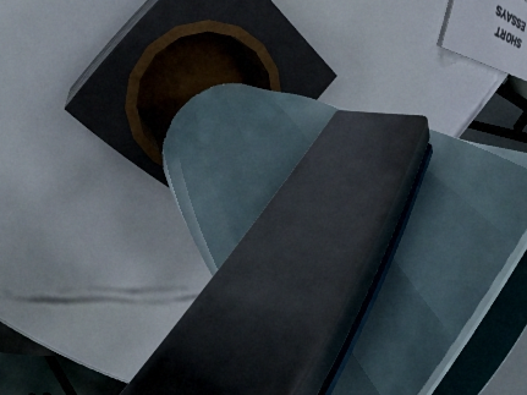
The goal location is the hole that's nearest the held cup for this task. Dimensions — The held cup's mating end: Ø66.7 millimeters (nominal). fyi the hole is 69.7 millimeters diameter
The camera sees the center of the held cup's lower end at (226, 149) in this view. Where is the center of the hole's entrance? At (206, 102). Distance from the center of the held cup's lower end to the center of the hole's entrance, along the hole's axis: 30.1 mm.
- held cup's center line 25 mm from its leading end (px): (256, 173)
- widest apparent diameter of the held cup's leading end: 134 px
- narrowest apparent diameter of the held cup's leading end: 112 px
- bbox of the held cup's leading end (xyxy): [162, 82, 282, 209]
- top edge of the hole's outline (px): (200, 31)
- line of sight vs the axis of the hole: 23 degrees
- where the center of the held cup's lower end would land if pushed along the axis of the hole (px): (208, 123)
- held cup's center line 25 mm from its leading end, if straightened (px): (247, 176)
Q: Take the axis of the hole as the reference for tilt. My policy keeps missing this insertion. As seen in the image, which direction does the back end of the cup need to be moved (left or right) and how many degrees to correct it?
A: Left, 10 degrees
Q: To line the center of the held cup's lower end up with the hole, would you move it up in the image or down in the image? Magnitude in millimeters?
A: 11 mm up
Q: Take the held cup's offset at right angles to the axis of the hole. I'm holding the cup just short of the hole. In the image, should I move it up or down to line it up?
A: up
